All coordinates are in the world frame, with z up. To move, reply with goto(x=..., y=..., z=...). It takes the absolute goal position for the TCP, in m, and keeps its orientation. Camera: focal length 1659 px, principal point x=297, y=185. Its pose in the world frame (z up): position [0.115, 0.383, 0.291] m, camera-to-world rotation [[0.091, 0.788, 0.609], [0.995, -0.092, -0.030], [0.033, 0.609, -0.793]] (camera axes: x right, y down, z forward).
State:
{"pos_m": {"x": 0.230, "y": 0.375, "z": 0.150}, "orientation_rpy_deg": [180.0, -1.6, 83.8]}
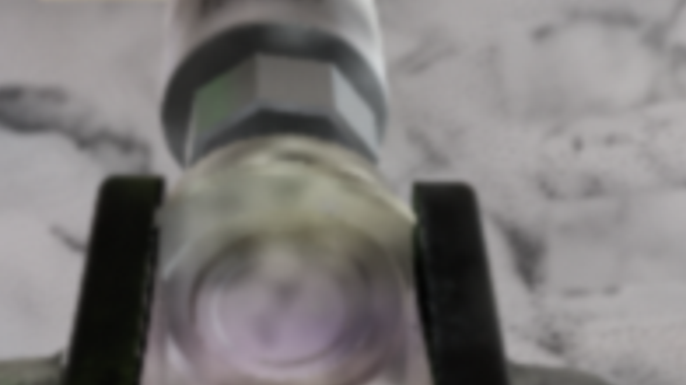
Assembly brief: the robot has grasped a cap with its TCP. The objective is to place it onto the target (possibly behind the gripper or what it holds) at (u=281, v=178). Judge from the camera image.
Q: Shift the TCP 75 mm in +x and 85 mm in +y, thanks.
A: goto(x=0.305, y=0.460, z=0.150)

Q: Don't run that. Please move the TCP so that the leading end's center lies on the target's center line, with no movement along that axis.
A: goto(x=0.233, y=0.375, z=0.150)
